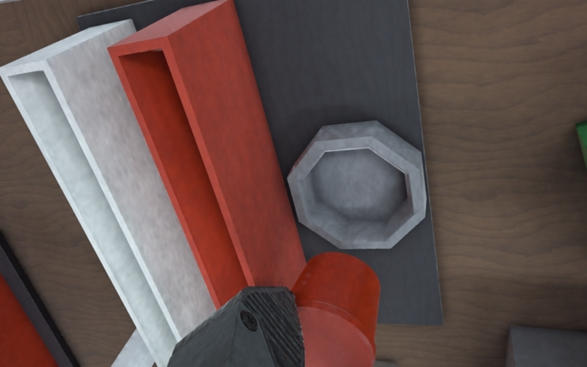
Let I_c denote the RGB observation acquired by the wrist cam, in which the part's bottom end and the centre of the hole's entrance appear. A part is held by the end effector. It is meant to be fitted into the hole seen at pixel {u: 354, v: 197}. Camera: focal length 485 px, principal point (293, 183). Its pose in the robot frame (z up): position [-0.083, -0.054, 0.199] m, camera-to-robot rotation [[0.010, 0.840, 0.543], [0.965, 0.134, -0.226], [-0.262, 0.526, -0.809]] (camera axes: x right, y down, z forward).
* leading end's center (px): (341, 280)
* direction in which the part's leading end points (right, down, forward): [0.32, -0.56, 0.77]
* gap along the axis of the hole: 18.1 mm
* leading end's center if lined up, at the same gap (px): (347, 224)
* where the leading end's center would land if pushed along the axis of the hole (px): (349, 252)
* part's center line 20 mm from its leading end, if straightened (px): (332, 317)

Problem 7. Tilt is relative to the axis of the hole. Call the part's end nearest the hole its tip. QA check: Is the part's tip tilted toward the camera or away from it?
The tip is tilted 3° toward the camera.

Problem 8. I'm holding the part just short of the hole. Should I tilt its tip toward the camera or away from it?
Away from the camera.

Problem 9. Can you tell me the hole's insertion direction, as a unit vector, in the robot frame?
[0.00, 0.00, -1.00]

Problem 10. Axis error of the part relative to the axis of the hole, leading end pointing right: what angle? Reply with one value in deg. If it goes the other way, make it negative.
+3

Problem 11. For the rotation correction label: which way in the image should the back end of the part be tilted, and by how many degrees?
Right, 3°

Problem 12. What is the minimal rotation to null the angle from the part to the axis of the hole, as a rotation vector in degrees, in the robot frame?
[-3, -3, 0]

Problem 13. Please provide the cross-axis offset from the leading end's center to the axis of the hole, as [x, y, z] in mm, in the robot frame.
[-29.7, 0.7, 0.0]

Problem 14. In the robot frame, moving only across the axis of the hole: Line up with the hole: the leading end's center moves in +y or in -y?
+y

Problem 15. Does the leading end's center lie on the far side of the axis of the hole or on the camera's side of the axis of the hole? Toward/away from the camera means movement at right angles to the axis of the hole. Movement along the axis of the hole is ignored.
far side

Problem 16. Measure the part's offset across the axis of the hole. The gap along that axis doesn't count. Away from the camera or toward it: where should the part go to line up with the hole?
Toward it
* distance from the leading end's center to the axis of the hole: 29.7 mm
